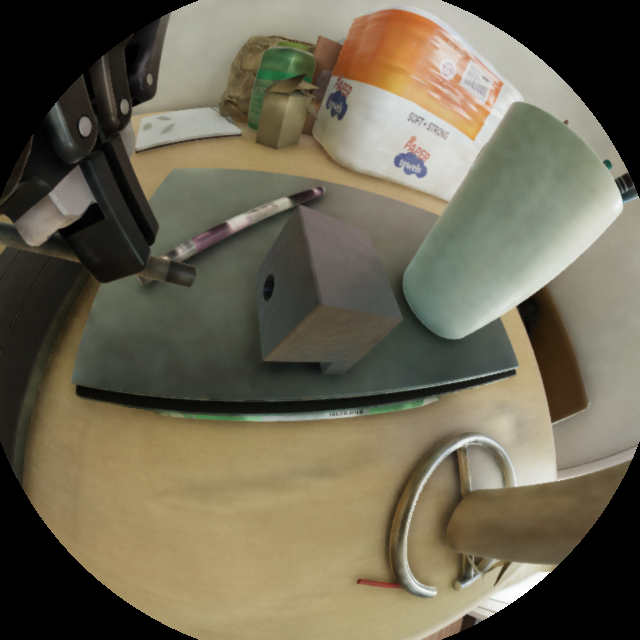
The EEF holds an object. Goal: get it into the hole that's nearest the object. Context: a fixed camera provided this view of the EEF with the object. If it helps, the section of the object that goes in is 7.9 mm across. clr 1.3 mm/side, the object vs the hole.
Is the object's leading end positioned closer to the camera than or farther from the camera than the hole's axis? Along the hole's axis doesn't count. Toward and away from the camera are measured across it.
Farther

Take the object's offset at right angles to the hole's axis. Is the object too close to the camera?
No.

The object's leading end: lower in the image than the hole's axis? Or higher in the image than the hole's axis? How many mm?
Lower, 0.9 mm

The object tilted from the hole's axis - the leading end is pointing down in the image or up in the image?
Down

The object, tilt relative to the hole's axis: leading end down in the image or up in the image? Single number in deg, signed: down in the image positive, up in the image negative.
4.8

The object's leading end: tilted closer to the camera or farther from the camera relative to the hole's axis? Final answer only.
Farther

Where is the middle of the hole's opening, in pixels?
(268, 287)

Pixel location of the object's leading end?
(194, 277)

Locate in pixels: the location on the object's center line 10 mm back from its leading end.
(168, 271)

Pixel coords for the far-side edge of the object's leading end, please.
(193, 277)

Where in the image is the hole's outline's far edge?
(263, 286)

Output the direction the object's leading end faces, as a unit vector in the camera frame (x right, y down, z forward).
[0.75, 0.17, 0.64]

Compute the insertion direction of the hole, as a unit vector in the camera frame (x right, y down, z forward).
[0.82, 0.11, 0.56]

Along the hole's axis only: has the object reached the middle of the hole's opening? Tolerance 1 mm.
No

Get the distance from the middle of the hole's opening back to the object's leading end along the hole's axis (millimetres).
27.5 mm

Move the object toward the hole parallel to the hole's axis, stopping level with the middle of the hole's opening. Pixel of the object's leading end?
(263, 288)
